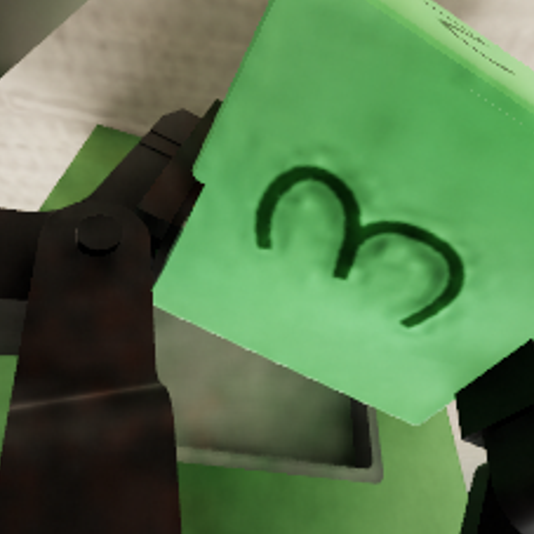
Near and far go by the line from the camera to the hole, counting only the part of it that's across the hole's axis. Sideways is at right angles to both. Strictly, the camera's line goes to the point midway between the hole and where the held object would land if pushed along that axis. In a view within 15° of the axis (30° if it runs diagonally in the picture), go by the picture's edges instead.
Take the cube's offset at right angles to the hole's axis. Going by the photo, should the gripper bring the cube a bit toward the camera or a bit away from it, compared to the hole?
A bit toward the camera, 5.7 mm.

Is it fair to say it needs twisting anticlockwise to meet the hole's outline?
Yes

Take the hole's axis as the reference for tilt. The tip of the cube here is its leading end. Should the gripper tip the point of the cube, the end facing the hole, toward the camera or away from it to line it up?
Away from it

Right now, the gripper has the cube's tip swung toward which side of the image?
Left

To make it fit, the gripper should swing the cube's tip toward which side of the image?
Right

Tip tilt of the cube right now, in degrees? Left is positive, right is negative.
+4.9°
